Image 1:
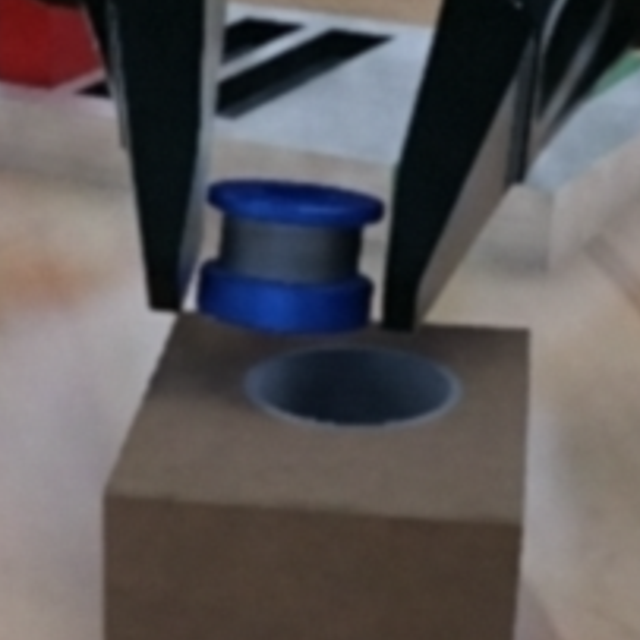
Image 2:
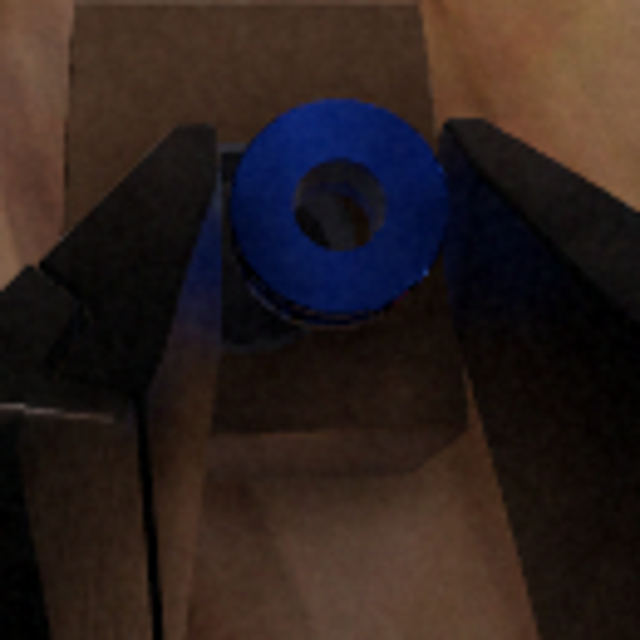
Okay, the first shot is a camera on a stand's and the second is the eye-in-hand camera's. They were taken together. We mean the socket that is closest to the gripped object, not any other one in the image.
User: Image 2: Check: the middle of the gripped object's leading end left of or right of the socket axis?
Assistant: right

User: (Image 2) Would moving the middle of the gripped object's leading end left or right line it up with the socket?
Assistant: left

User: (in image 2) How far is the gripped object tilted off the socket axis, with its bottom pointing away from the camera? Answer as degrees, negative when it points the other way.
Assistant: +11

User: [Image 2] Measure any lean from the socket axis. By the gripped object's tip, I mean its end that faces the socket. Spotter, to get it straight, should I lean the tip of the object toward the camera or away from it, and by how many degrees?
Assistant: Toward the camera, 11°
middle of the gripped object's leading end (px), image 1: x=281, y=315
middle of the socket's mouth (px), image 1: x=351, y=385
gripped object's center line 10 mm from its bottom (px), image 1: x=292, y=228
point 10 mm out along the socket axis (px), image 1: x=355, y=303
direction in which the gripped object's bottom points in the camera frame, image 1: [-0.08, 0.95, 0.29]
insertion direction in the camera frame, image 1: [0.03, 0.89, 0.45]
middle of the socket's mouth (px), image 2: x=242, y=243
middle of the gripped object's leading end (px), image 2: x=329, y=233
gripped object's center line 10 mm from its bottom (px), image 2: x=337, y=213
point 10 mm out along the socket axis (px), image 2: x=248, y=208
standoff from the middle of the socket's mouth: 7.4 mm
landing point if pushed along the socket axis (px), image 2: x=321, y=257
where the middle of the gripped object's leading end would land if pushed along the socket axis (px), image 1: x=279, y=374
